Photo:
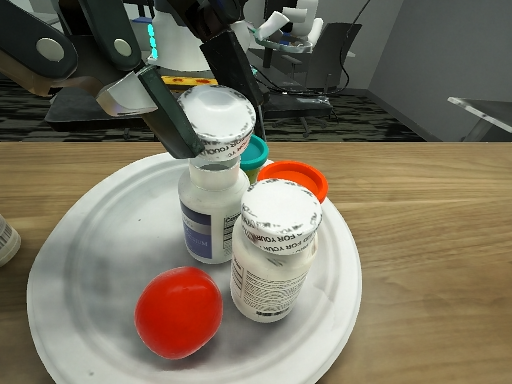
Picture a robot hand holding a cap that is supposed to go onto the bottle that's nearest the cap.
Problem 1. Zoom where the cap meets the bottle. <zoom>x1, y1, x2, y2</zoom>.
<zoom>160, 80, 290, 210</zoom>
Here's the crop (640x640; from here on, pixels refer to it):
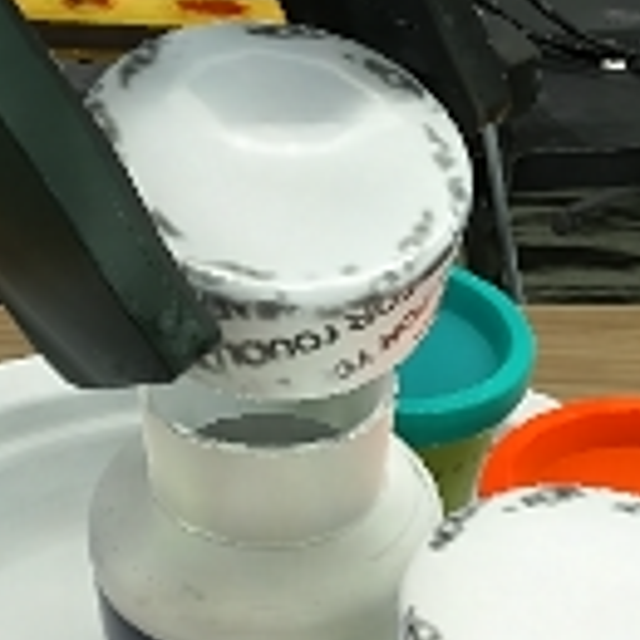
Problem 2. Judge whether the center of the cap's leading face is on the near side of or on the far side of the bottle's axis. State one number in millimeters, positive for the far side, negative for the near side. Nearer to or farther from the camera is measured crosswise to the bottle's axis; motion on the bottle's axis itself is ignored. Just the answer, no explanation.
-0.1
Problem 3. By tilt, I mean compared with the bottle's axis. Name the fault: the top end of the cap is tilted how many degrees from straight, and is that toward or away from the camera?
20 degrees toward the camera
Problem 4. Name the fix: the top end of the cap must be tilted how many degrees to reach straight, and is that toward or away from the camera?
20 degrees away from the camera
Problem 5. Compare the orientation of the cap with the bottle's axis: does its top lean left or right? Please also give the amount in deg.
4° right
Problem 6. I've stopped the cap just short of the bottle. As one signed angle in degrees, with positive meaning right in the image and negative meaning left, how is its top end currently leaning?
4°
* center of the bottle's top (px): (268, 374)
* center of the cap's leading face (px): (268, 267)
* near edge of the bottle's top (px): (269, 454)
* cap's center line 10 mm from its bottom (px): (274, 202)
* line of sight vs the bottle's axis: 56°
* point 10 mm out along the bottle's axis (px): (267, 300)
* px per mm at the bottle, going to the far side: 4.7
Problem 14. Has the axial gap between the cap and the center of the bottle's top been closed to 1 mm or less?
no
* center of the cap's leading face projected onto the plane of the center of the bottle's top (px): (269, 375)
